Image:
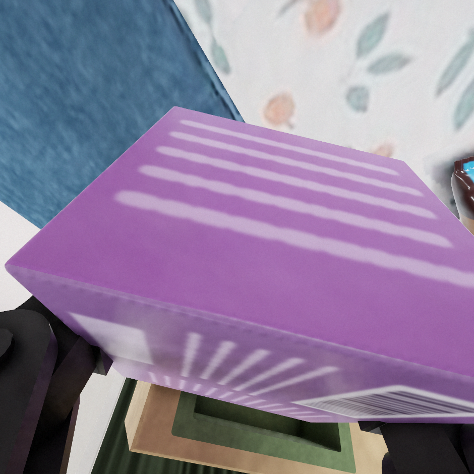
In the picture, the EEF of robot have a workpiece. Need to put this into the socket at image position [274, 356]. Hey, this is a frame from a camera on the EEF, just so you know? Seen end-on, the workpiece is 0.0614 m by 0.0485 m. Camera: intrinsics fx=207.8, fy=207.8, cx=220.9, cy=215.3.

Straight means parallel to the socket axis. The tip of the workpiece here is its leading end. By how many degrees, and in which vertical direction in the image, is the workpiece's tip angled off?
11° down

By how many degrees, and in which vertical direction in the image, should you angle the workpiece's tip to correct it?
11° up

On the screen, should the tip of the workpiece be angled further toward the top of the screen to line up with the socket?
Yes

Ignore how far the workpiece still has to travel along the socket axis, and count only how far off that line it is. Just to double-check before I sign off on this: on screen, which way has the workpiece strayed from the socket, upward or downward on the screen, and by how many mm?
Upward, 16.5 mm

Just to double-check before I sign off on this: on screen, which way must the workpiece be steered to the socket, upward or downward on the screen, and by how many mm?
Downward, 16.5 mm

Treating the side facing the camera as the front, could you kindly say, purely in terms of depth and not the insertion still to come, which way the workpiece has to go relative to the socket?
Toward the back

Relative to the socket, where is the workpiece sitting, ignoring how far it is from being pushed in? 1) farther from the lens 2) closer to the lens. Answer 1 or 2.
2

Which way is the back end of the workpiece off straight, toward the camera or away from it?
Toward the camera, by 11°.

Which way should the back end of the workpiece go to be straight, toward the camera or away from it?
Away from the camera, by 11°.

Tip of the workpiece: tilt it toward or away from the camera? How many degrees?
Toward, 11°
